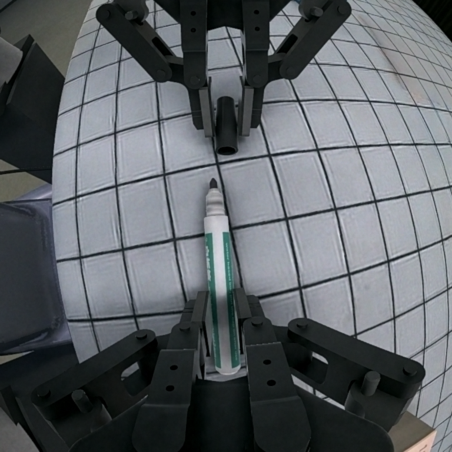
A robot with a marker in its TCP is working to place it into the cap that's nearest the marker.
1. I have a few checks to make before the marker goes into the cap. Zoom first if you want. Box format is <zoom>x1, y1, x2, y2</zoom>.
<zoom>160, 130, 260, 230</zoom>
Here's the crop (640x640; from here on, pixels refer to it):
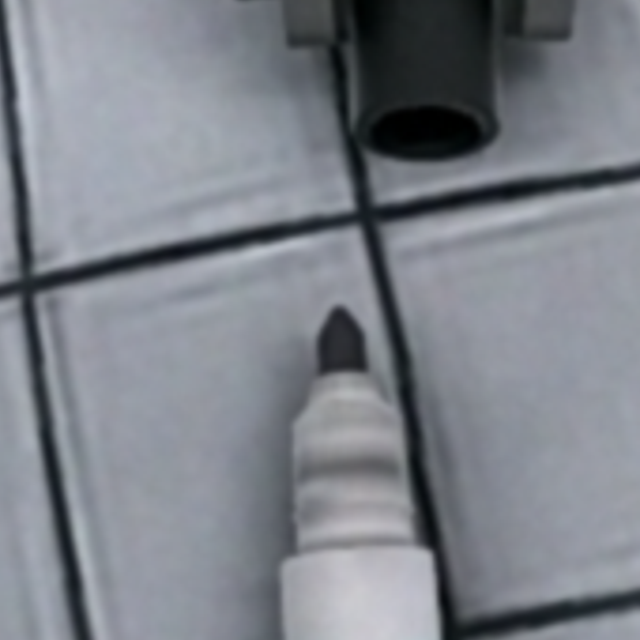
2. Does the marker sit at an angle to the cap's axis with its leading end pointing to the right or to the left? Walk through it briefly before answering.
Leading end at (338, 306)
30 mm back along its center line: (359, 600)
If it were straight, that would be at (341, 600)
The difference has a component of 18.2 px to the right
At about 10.35 px/mm, that's 18.2 / 10.35 = 1.8 mm
Its rear end leans asin(1.8 / 30) = 3° that way, so its leading end points to the left
So: left
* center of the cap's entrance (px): (426, 132)
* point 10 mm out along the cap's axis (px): (428, 217)
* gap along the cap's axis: 19.9 mm
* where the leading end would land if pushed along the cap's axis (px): (338, 131)
